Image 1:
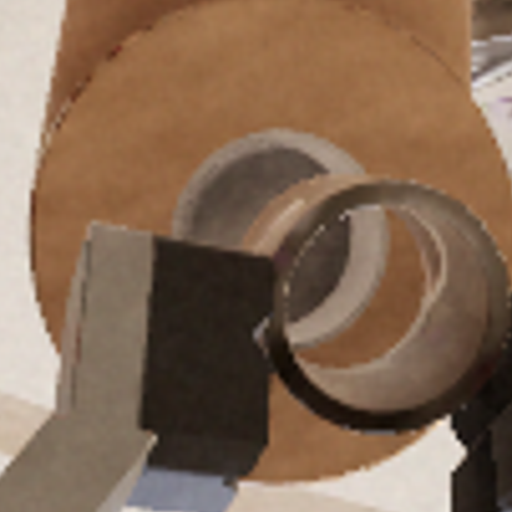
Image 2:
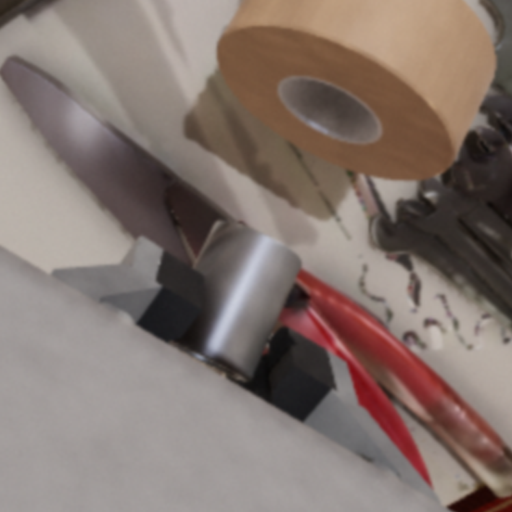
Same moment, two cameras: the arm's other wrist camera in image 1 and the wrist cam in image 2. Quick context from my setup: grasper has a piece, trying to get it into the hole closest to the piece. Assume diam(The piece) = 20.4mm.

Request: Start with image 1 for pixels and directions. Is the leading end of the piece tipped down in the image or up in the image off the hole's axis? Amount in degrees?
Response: up, 1°

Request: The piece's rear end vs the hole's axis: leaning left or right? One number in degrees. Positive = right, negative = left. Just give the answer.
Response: -3

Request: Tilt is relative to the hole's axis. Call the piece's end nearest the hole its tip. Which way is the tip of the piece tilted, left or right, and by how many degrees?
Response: Right, 3 degrees

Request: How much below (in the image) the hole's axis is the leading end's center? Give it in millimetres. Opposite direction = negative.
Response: +2.0

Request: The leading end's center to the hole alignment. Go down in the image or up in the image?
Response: up
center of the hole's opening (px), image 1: [280, 242]
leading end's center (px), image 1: [340, 281]
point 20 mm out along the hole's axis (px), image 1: [312, 251]
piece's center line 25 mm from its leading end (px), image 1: [385, 307]
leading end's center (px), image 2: [258, 242]
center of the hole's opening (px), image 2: [328, 111]
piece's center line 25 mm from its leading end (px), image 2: [207, 353]
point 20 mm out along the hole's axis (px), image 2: [288, 186]
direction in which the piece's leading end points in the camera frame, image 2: [0.43, -0.87, 0.25]
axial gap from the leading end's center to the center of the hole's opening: 34.5 mm
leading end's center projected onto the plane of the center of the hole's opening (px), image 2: [331, 108]
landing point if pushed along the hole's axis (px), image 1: [280, 259]
